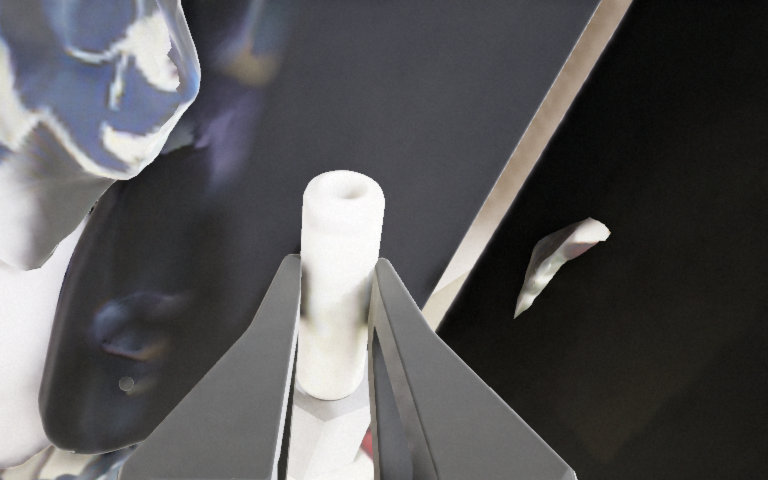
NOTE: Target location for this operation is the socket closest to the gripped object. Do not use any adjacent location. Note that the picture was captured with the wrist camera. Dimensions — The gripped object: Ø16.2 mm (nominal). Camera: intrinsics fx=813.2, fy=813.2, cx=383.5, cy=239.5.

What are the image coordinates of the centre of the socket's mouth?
[323, 370]
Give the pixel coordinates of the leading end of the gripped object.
[328, 379]
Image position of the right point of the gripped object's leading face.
[357, 386]
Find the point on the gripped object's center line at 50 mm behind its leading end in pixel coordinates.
[342, 218]
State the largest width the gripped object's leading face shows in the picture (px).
60 px
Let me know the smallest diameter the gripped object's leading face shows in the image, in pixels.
46 px
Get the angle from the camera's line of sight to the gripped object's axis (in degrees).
40 deg
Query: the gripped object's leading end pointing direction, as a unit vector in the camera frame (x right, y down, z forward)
[-0.10, 0.76, 0.64]
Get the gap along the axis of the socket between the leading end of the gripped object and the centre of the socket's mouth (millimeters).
3 mm
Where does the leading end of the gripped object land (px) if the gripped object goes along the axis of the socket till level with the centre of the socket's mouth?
[326, 385]
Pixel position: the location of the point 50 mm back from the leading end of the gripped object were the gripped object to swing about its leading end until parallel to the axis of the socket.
[385, 224]
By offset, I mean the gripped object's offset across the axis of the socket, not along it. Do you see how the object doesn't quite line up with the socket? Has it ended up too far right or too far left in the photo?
It's ended up too far right.
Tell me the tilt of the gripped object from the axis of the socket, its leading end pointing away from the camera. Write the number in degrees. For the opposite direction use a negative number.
2
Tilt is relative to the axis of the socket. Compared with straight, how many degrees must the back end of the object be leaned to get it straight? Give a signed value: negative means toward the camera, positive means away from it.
+2°
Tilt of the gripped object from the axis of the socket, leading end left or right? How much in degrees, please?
right, 10 deg
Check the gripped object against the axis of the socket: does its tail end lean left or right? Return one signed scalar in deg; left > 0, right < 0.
10
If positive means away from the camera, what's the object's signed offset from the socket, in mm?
-4 mm
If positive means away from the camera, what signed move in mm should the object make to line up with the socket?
+4 mm
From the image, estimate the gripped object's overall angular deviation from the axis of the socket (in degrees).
10 deg
